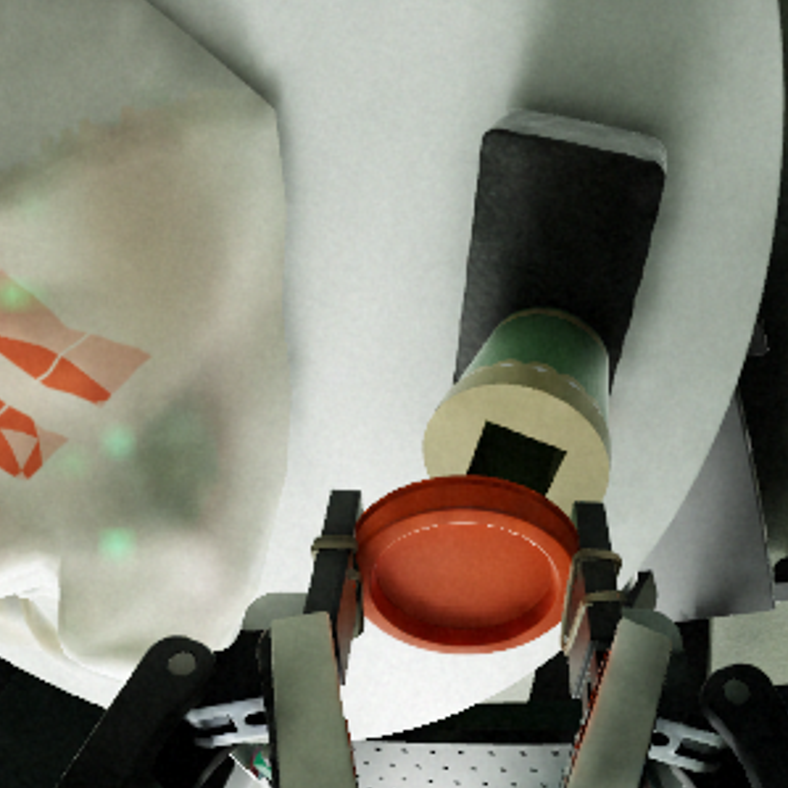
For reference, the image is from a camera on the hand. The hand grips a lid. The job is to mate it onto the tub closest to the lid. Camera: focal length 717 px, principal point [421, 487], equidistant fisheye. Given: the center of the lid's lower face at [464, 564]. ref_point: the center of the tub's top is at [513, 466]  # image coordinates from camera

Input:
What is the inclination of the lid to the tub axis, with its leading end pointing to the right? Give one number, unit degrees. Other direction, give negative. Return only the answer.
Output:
-13

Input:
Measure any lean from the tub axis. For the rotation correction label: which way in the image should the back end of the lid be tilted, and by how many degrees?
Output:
Left, 13°

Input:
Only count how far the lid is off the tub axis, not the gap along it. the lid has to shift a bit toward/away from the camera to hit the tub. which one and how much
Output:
toward, 6 mm
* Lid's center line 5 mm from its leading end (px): [464, 581]
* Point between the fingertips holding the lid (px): [467, 519]
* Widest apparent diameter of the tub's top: 191 px
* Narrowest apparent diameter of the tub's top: 146 px
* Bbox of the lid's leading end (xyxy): [346, 474, 583, 635]
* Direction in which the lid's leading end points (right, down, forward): [0.06, -0.67, 0.74]
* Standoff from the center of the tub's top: 30 mm
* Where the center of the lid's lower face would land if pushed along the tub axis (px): [493, 478]
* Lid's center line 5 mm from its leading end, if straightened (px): [458, 581]
